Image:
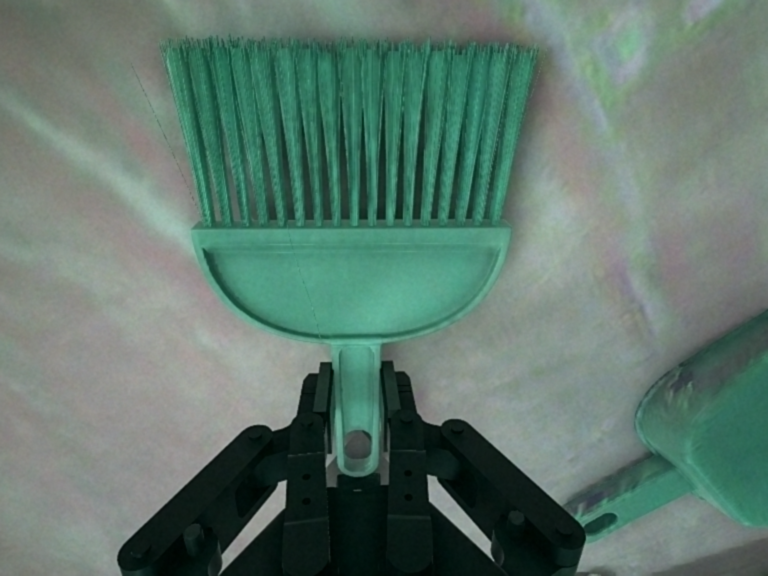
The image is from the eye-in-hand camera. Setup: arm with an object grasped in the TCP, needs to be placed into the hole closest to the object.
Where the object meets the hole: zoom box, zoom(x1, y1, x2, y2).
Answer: zoom(290, 350, 450, 510)
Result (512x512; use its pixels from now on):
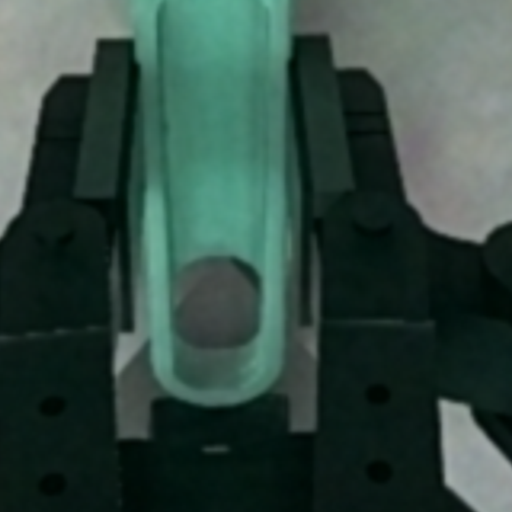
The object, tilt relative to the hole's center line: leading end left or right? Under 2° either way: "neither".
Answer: neither
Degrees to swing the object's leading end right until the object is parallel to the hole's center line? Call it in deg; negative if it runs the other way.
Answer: 1
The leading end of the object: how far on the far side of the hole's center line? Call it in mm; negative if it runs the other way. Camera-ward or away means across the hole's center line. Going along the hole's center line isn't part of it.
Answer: 5.1
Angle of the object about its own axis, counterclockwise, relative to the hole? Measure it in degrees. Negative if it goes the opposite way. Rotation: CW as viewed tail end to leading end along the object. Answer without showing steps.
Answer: 2
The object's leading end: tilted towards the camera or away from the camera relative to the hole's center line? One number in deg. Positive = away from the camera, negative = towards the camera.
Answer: -1
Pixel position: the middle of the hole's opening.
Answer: (219, 420)
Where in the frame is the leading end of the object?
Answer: (218, 386)
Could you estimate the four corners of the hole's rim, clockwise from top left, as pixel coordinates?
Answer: (150, 397), (289, 393), (290, 445), (146, 449)
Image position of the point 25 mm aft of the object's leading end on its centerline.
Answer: (217, 271)
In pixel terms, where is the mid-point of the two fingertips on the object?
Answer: (214, 116)
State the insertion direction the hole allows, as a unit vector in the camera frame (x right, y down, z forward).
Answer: [0.01, 0.89, 0.46]
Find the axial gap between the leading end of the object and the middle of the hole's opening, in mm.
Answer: 1.8
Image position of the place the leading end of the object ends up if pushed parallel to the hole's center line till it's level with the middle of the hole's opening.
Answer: (219, 394)
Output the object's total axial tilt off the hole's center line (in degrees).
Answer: 2
